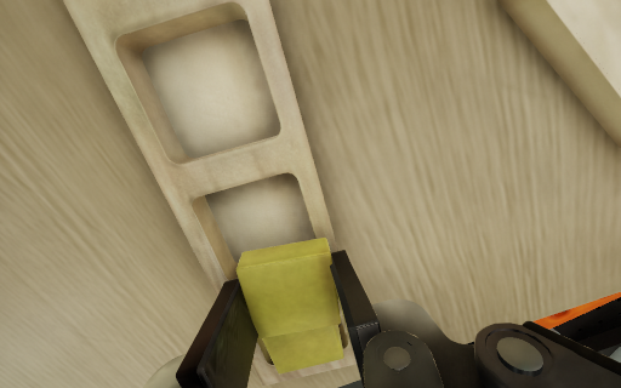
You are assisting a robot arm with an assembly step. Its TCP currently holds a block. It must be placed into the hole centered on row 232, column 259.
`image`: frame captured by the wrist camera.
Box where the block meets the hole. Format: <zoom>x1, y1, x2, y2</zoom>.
<zoom>120, 98, 410, 388</zoom>
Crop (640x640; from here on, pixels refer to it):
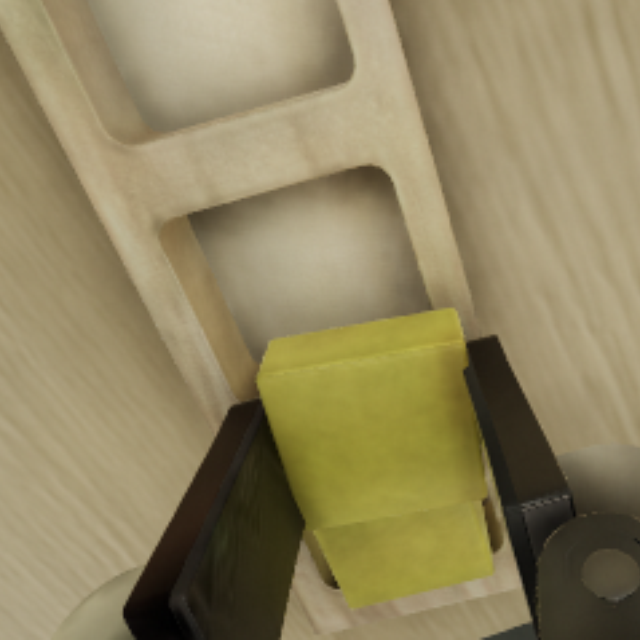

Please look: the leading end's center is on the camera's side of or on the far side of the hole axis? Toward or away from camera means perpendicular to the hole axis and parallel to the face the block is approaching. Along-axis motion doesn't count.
Far side

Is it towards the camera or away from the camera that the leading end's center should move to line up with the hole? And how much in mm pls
16 mm towards

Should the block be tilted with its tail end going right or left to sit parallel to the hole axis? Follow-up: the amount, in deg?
1 deg left

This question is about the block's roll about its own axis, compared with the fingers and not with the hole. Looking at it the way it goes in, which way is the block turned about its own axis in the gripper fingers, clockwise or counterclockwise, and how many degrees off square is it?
6° clockwise

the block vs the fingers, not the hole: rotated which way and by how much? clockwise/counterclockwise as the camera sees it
clockwise, 6°

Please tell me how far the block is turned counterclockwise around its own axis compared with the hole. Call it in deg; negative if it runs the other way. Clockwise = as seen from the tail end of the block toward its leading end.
-6

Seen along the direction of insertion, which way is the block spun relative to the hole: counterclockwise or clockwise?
It's spun clockwise.

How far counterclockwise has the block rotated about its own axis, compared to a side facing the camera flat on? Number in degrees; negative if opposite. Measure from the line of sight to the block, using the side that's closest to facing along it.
+11
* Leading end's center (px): (379, 397)
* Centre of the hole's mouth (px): (307, 295)
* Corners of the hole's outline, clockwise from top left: (149, 223), (387, 157), (447, 358), (240, 412)
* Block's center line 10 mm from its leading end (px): (379, 440)
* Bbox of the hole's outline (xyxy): [149, 157, 447, 412]
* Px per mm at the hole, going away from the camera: 5.2
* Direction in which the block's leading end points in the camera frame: [-0.07, -0.32, 0.94]
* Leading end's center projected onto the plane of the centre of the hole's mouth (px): (380, 382)
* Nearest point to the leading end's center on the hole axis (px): (303, 307)
